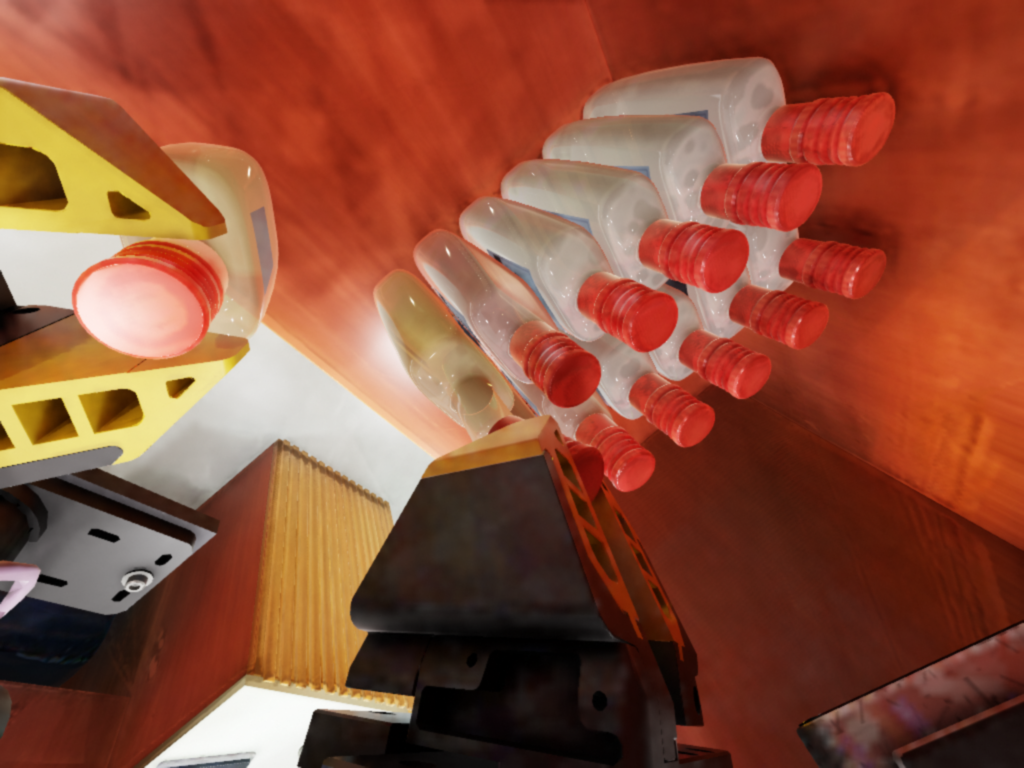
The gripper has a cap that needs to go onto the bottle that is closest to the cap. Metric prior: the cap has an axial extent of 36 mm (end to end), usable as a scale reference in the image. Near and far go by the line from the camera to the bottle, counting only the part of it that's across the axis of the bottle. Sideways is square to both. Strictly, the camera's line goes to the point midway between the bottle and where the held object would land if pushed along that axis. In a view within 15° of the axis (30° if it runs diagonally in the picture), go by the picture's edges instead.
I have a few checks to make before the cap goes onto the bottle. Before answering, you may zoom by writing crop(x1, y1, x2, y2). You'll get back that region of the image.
crop(450, 360, 620, 530)
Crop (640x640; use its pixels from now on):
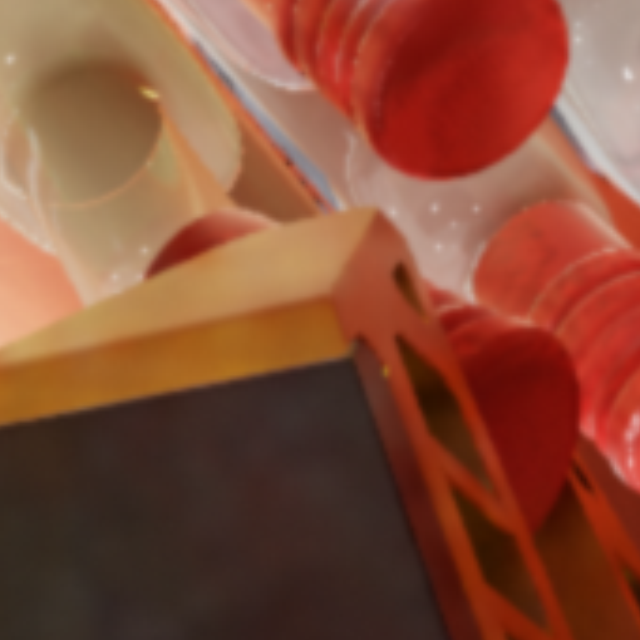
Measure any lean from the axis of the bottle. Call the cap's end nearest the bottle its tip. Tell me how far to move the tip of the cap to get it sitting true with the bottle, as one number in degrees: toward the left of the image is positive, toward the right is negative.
-20.7°
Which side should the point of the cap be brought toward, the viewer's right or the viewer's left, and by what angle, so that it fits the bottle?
The viewer's right, 20.7°
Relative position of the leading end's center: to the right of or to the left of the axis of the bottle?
Right
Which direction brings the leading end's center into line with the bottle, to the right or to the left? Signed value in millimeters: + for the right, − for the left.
-1.0
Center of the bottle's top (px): (181, 287)
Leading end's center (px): (207, 308)
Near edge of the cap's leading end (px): (163, 240)
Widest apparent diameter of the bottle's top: 187 px
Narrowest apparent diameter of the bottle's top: 139 px
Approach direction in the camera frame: [-0.39, -0.46, 0.80]
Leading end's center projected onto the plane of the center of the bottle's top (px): (192, 286)
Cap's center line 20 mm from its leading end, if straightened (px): (294, 440)
